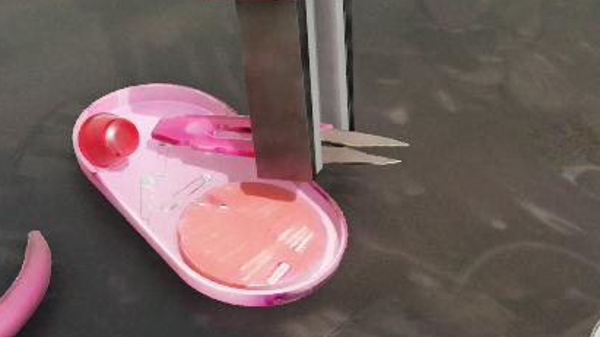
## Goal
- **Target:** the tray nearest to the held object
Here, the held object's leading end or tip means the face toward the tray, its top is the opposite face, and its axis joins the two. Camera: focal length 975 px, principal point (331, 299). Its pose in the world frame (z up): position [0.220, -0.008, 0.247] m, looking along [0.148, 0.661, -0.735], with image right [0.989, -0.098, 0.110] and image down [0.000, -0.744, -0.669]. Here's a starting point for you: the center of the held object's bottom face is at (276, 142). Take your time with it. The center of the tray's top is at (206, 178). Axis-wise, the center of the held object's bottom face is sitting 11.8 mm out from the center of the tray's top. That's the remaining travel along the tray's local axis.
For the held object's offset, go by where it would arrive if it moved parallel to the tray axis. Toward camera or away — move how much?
9.0 mm toward the camera.
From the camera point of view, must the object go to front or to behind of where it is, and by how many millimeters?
To front, 9.0 mm
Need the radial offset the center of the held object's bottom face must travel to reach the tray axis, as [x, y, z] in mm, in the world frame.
[-25.1, -7.2, 0.0]
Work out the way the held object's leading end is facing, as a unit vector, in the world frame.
[0.17, -0.13, -0.98]
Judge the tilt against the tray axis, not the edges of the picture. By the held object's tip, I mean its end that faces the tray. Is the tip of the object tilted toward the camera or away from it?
toward
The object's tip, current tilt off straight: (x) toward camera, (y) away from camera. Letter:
x
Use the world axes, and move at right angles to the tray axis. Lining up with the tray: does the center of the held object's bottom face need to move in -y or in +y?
-y
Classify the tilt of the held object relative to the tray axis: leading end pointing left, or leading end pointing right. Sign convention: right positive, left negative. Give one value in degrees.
10
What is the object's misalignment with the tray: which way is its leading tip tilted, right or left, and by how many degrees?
Right, 10 degrees
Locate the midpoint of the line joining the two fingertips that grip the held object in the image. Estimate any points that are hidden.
(307, 153)
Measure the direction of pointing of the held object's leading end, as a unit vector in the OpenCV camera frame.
[0.08, 0.75, 0.66]
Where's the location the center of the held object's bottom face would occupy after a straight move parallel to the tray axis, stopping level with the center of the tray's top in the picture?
(274, 167)
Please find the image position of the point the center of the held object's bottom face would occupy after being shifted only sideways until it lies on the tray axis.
(207, 153)
